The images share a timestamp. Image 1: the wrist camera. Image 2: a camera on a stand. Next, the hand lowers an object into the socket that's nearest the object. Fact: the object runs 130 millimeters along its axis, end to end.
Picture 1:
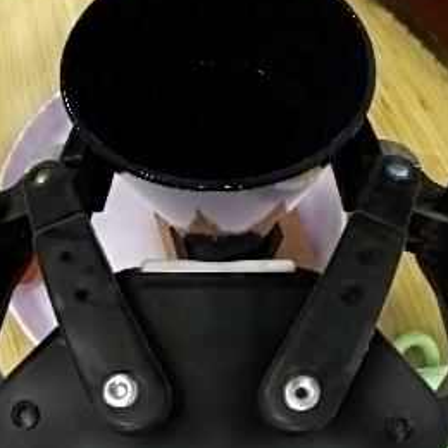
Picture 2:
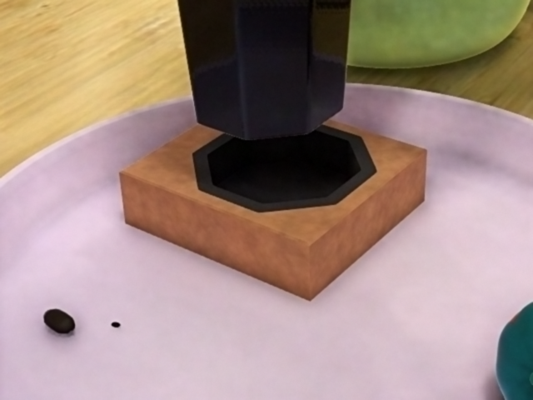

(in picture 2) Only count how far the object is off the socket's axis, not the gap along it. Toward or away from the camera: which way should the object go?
Away from the camera
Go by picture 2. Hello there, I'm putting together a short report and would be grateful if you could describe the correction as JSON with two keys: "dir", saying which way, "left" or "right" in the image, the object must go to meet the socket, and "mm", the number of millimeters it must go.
{"dir": "right", "mm": 5.1}
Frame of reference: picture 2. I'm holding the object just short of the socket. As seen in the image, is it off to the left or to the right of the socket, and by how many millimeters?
To the left, 5.1 mm
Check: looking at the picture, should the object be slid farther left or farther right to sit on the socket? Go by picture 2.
Farther right
